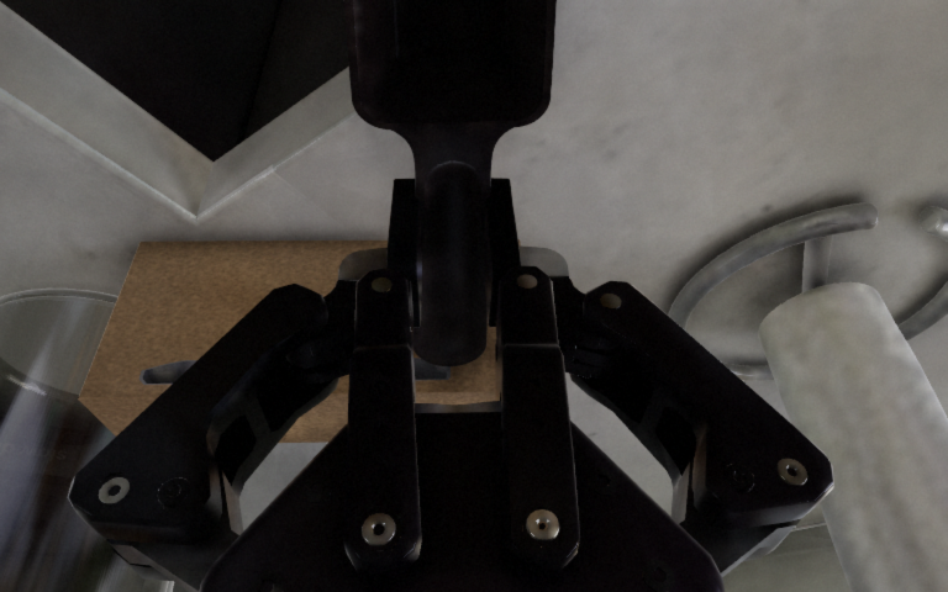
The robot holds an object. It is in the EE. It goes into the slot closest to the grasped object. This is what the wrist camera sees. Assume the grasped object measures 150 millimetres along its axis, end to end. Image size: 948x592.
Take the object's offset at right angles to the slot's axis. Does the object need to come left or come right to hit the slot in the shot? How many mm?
Left, 15 mm

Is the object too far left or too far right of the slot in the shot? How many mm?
Right, 15 mm

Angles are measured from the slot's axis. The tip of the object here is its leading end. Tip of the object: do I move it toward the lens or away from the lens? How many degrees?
Away from the lens, 8°

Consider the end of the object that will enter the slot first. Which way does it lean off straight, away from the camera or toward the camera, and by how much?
Toward the camera, 8°
